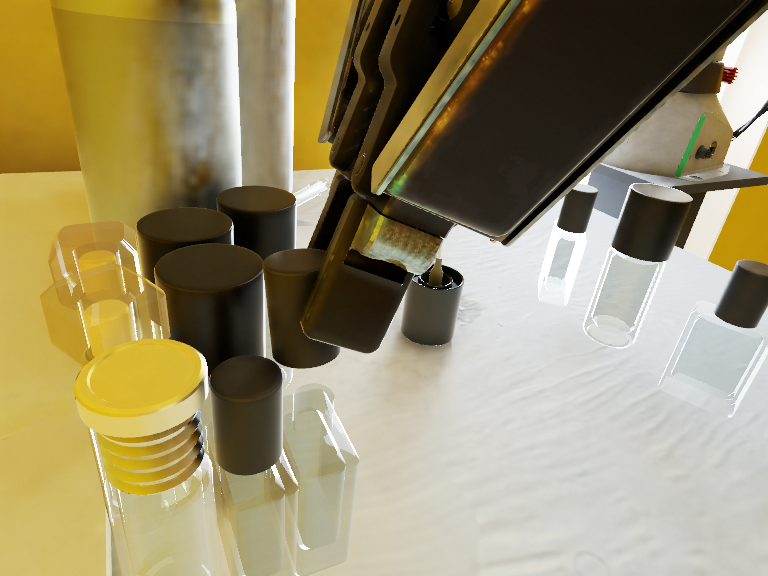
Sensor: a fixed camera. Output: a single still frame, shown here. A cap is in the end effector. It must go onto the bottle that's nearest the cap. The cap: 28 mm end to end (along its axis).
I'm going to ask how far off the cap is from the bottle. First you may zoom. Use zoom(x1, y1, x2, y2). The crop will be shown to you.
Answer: zoom(200, 240, 430, 470)
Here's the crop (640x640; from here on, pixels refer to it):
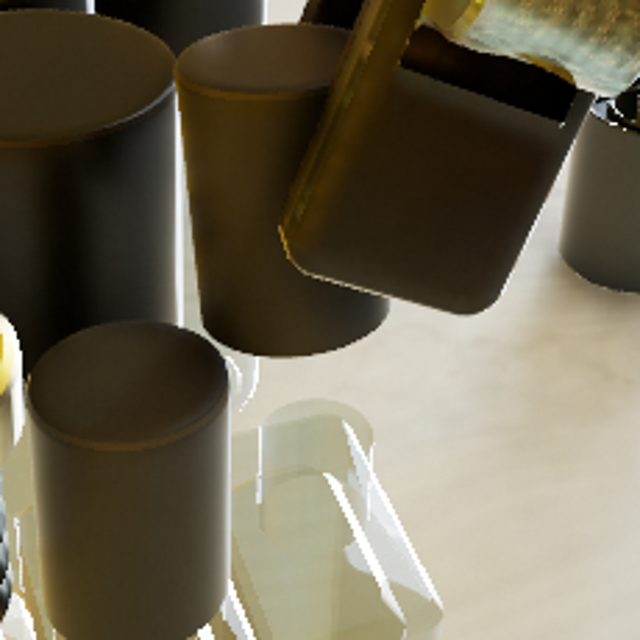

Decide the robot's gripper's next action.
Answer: Swing the cap's top 6° right and 6° to the near side, pivoting on its lower end. Move the cap 2.6 mm right and 1.6 mm to the far side. Then guide it straight on.
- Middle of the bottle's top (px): (316, 435)
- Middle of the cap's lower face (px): (296, 306)
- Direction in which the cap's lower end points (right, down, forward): [0.01, 0.91, 0.41]
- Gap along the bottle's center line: 18.5 mm
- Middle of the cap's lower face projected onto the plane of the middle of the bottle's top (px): (292, 445)
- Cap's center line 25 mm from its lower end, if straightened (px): (304, 89)
